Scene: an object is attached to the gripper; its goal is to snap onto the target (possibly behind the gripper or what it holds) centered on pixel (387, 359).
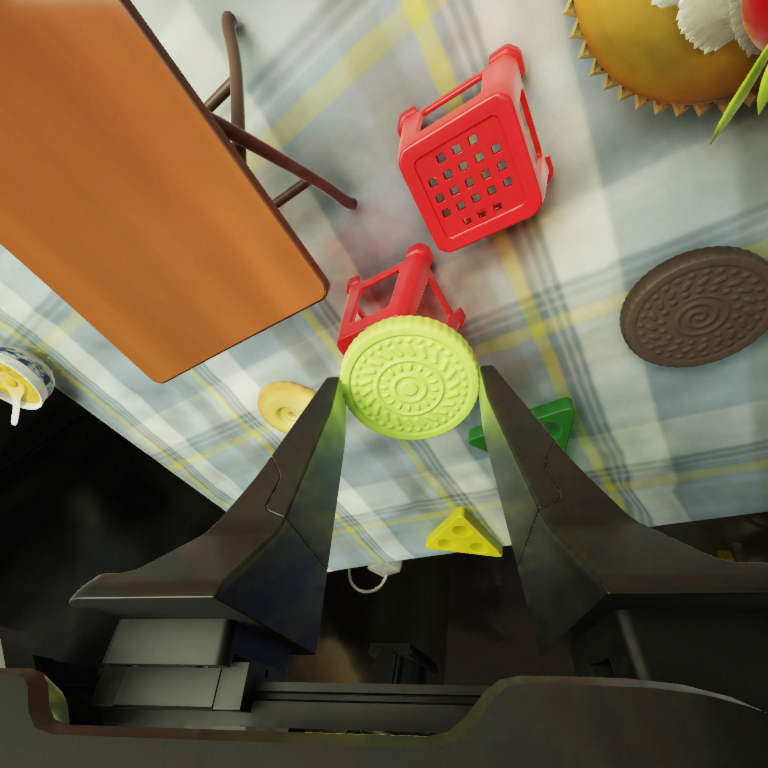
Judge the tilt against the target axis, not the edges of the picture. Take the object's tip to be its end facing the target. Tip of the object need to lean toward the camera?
Yes
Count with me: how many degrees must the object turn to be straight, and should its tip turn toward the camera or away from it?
8 degrees, toward the camera.
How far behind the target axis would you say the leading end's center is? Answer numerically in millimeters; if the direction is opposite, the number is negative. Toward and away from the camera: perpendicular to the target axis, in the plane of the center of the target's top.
-2
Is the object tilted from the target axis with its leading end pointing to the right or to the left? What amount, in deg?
Left, 7 degrees
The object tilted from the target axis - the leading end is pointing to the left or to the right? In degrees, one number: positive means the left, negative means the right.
7
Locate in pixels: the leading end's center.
x=409, y=376
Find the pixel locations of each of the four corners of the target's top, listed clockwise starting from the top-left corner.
x=331, y=341, x=401, y=310, x=443, y=376, x=375, y=399
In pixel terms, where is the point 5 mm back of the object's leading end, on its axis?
x=409, y=384
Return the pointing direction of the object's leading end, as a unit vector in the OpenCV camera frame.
[0.06, -0.58, 0.82]
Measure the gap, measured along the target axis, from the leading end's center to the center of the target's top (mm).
7 mm
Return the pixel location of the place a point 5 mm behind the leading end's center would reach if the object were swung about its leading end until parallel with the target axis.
x=407, y=385
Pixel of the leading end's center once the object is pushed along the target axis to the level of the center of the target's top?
x=413, y=362
